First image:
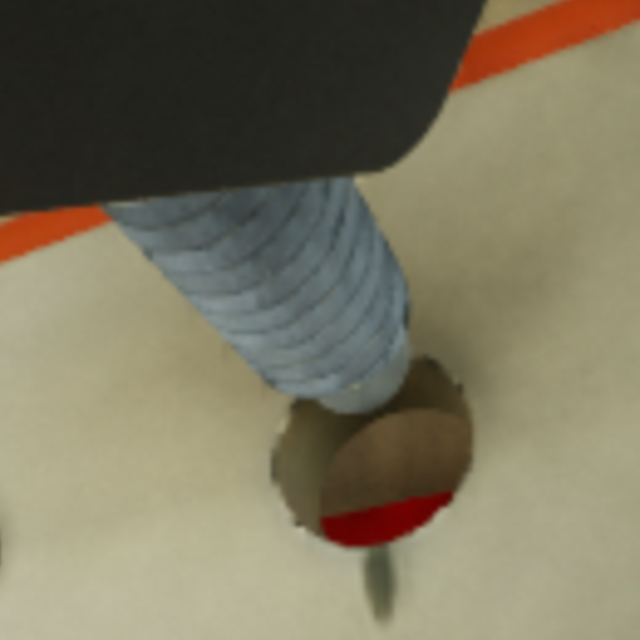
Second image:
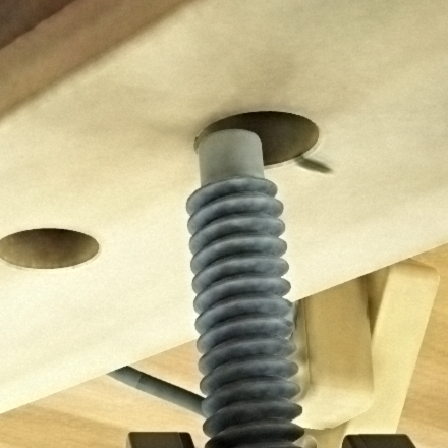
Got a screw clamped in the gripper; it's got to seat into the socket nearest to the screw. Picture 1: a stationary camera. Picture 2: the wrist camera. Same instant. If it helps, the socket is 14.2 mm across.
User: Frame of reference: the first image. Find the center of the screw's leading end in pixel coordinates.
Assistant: x=361, y=367

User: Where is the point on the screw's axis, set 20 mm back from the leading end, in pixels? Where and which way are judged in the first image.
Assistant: x=259, y=228

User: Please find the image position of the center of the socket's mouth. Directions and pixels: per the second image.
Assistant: x=257, y=141

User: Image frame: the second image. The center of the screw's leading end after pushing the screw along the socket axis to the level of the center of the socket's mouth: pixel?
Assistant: x=228, y=126

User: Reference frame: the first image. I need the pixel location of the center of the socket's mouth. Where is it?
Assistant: x=369, y=449

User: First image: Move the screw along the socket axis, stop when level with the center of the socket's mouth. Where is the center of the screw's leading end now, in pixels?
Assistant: x=369, y=378

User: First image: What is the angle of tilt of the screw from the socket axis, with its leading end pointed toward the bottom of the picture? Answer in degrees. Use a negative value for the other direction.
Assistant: -1.8

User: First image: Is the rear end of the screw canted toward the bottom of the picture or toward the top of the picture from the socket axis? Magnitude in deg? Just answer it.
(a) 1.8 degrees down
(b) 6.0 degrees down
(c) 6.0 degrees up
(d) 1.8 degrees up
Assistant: a

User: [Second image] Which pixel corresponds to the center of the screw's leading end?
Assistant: x=228, y=141

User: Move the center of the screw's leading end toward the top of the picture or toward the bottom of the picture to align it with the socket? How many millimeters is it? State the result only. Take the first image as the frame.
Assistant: down, 5.5 mm

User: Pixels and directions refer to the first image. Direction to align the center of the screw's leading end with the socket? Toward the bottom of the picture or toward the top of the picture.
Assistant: down

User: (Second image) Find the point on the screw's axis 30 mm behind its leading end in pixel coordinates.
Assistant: x=249, y=386
